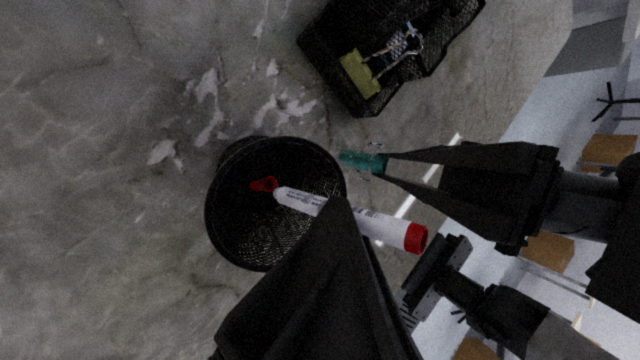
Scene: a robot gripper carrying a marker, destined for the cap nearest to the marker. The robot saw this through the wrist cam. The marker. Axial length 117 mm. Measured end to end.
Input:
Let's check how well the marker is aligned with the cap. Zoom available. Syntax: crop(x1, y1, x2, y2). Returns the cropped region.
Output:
crop(220, 150, 320, 250)
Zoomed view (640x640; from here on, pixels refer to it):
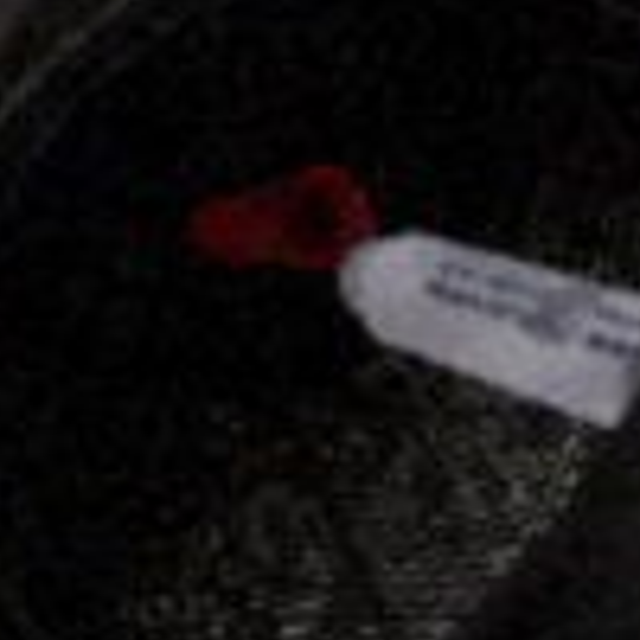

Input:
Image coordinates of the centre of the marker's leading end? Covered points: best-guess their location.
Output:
(336, 266)

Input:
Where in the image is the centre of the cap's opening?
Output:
(326, 215)

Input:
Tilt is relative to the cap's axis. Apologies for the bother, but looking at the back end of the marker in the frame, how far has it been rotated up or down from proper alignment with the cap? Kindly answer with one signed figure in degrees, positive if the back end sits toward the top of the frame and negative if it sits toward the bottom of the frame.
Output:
-13.4°

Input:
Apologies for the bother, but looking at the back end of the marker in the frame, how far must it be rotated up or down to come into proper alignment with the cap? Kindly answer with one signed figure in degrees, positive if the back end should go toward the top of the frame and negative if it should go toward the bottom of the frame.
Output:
+13.4°

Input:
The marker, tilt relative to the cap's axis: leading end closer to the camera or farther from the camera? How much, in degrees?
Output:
1.4° closer

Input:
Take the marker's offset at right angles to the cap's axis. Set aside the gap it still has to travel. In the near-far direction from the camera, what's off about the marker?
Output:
It's too near the camera.

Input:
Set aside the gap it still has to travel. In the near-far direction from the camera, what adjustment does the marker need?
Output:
Move it farther from the camera.
